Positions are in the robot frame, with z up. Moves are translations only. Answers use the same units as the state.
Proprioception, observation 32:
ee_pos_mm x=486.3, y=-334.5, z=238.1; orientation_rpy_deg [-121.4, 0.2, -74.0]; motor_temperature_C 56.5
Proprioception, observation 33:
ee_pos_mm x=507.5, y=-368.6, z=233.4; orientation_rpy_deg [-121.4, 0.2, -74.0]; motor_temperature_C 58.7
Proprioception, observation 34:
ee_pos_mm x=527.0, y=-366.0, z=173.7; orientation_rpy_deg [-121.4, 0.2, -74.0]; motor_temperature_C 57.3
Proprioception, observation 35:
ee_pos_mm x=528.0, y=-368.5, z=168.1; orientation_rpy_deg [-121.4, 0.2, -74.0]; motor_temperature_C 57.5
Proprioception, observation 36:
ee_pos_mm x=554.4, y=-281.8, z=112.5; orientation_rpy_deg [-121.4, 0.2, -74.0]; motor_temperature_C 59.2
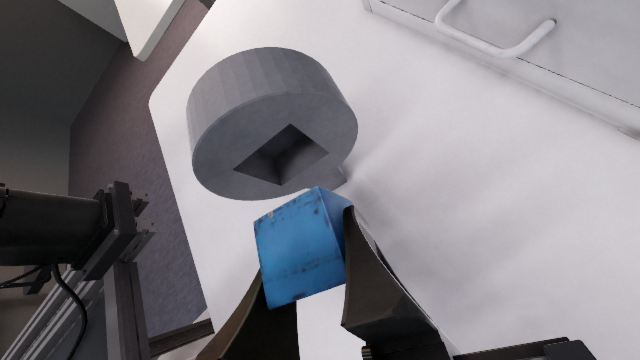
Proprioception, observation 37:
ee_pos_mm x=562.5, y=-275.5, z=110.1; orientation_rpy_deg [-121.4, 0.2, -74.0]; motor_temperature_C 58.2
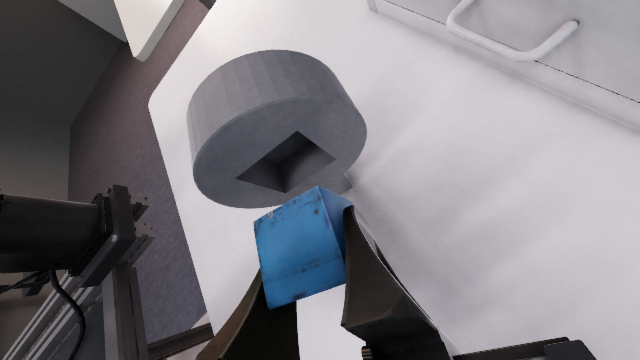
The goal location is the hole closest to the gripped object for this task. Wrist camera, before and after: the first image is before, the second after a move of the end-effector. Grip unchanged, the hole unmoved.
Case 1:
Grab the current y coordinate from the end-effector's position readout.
-275.5

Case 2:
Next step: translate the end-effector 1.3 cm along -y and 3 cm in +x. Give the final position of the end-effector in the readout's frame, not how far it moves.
x=592.5, y=-288.5, z=110.1
